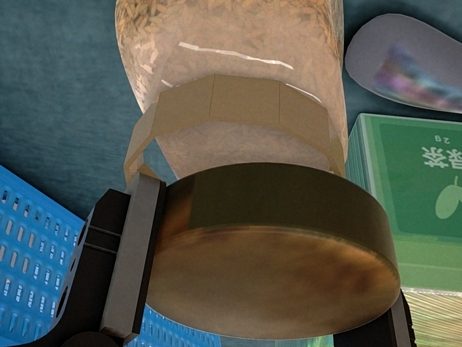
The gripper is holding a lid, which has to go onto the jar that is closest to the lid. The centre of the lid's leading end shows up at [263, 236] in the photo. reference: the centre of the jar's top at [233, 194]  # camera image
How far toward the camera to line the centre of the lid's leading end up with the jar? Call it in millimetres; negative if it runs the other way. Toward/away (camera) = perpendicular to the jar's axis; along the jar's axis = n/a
+8.9
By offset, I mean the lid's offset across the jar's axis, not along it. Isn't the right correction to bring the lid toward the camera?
Yes
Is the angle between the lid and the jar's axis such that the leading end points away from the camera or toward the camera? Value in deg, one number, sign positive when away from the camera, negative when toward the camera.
0
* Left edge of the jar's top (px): [125, 188]
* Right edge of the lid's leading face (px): [385, 242]
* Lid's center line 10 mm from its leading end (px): [263, 270]
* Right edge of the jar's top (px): [343, 201]
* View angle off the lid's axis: 60°
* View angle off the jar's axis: 55°
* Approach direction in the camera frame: [0.07, -0.79, 0.61]
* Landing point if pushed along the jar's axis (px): [264, 214]
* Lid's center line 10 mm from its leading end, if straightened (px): [262, 270]
